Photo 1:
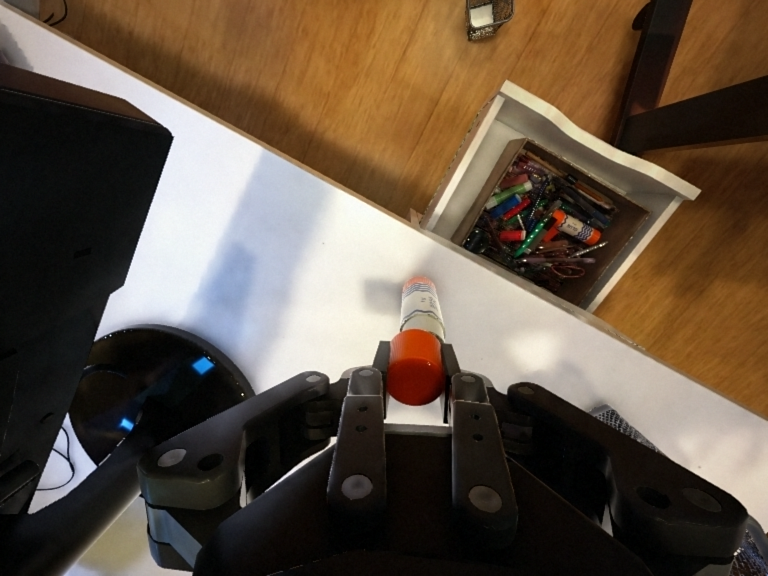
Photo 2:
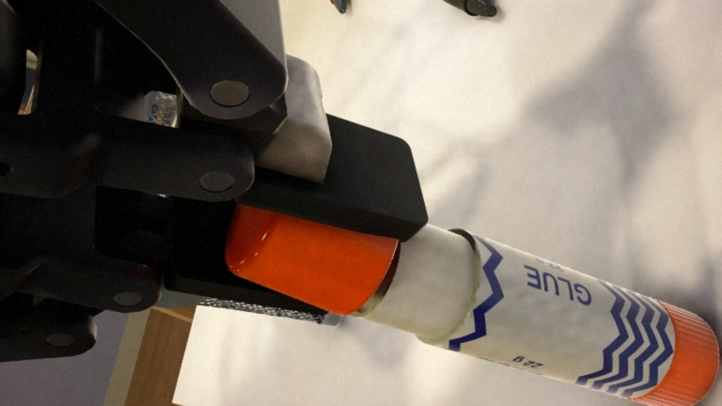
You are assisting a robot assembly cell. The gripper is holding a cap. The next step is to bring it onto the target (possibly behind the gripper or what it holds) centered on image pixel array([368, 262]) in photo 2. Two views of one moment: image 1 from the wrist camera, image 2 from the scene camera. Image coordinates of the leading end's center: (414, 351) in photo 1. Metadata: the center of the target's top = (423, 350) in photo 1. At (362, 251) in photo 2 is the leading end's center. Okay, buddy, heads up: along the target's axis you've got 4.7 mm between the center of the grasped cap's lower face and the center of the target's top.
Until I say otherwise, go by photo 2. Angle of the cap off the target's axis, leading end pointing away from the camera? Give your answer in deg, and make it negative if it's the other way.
-3
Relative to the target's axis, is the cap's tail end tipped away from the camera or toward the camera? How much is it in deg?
away, 3 degrees
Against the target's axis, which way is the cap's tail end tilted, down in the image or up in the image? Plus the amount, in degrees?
up, 4 degrees
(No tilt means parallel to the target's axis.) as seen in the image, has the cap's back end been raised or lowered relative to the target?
it's been raised.
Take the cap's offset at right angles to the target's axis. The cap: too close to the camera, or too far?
Too close
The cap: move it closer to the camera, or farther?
Farther
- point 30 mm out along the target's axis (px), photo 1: (426, 385)
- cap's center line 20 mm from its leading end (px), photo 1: (414, 377)
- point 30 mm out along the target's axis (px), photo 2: (238, 220)
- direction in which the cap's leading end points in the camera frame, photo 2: [0.83, 0.38, 0.40]
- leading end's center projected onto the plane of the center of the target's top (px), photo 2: (381, 258)
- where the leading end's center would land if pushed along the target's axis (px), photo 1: (414, 347)
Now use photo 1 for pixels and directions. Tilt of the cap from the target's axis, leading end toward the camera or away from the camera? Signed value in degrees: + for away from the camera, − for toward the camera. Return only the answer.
-5
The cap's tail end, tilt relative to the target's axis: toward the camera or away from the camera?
away
